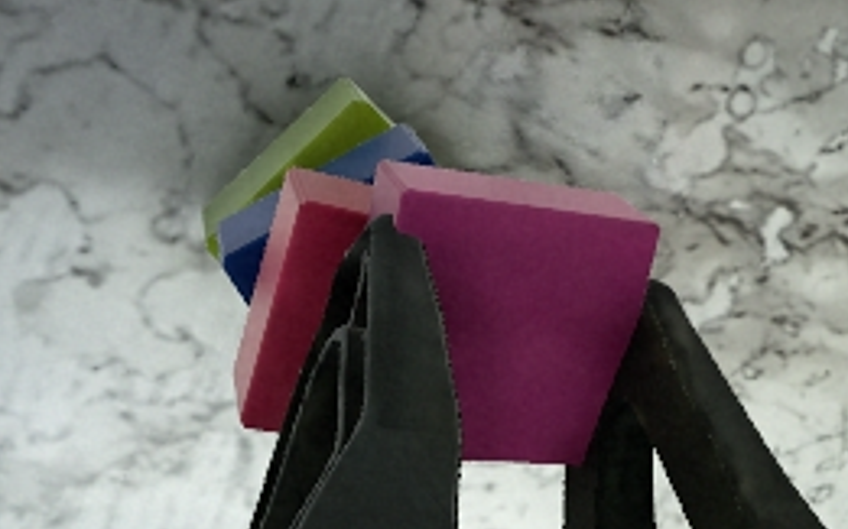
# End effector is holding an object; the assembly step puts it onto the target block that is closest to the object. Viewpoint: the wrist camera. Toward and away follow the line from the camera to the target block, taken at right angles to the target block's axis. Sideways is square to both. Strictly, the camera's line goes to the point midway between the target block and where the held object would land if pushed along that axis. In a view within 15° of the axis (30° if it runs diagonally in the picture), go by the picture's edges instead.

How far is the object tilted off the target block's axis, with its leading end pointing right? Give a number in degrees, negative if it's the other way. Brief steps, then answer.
Leading end at (477, 296)
10 mm back along its center line: (500, 325)
If it were straight, that would be at (498, 329)
The difference has a component of 3.4 px right
At about 8.86 px/mm, that's 3.4 / 8.86 = 0.4 mm
Its back end leans asin(0.4 / 10) = 2° that way, so its leading end points left
So: -2
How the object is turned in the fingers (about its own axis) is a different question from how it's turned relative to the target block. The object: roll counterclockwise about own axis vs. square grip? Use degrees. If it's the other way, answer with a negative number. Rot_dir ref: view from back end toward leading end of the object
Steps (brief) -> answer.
Across its leading end, its midline runs from (453, 411) to (501, 175)
Square in the fingers, that would run from (440, 409) to (515, 178)
So it's rolled about 7° counterclockwise
So: 7
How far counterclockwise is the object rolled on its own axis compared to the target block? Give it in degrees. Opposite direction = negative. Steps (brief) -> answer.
Across its leading end, its midline runs from (453, 411) to (501, 175)
Matched to the target block, that would run from (442, 409) to (513, 178)
So it's rolled about 6° counterclockwise
So: 6
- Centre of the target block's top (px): (394, 342)
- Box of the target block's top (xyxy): [236, 199, 548, 467]
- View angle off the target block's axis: 26 degrees
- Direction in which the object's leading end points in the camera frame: [-0.32, -0.32, 0.89]
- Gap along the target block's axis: 1.3 mm
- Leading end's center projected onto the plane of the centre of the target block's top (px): (474, 292)
